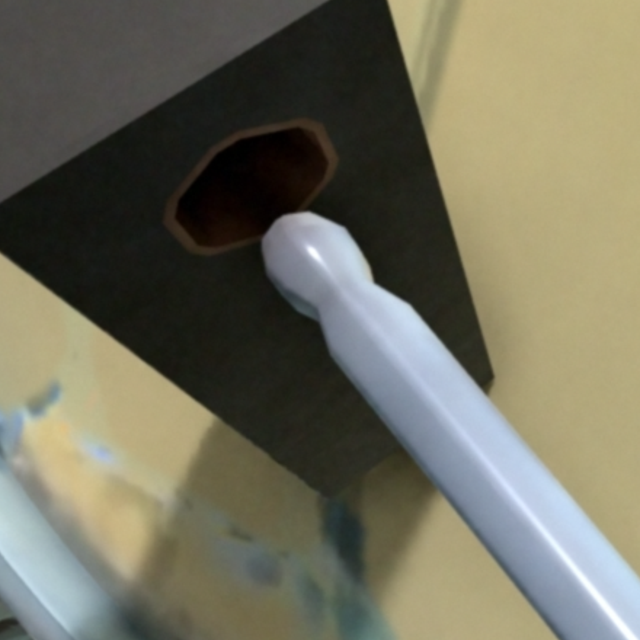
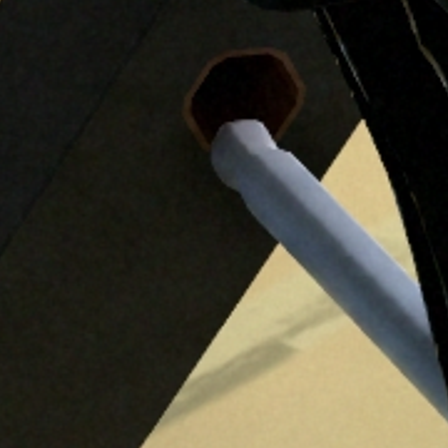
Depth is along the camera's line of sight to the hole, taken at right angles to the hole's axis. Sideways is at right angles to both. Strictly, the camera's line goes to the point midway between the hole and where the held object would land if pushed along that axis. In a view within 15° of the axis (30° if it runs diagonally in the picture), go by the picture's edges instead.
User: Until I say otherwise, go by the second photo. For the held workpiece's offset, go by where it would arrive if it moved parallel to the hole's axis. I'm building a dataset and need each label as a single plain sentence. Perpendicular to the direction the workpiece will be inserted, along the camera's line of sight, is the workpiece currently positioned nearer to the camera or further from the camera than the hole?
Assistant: It is positioned further from the camera.
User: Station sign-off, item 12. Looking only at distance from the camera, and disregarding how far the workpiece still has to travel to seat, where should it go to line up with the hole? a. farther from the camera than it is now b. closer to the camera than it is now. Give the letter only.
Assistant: b
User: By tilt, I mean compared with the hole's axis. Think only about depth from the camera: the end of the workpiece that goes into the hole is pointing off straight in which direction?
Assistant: Away from the camera
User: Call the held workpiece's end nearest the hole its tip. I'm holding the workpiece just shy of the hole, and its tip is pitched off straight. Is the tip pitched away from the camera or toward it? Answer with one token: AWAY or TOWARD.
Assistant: AWAY
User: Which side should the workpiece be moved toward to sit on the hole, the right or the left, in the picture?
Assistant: right
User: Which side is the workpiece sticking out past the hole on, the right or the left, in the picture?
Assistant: left
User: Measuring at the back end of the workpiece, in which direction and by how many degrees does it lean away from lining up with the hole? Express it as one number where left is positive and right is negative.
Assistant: -9°
